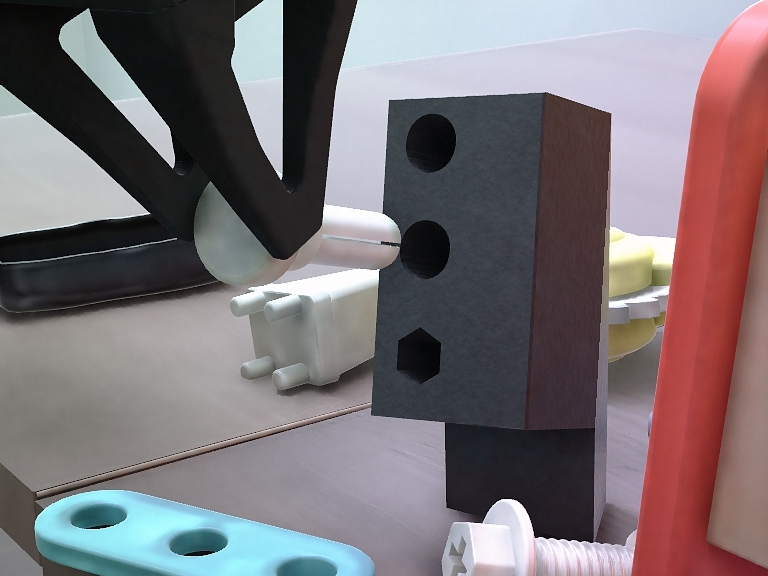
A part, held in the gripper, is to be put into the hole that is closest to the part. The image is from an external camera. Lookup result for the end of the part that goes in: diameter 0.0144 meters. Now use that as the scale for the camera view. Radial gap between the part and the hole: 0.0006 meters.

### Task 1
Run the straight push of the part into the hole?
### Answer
Yes. It's lined up and straight, so push it straight in.
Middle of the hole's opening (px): (424, 249)
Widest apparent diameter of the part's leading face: 54 px
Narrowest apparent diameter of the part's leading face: 44 px
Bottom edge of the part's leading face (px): (377, 269)
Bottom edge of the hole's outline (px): (420, 279)
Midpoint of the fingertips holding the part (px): (250, 235)
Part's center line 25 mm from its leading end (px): (320, 234)
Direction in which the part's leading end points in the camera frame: [0.58, 0.05, 0.81]
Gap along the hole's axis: 19.6 mm
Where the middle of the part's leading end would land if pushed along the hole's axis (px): (424, 248)
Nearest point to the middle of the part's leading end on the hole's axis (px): (381, 243)
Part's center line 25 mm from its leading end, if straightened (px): (320, 233)
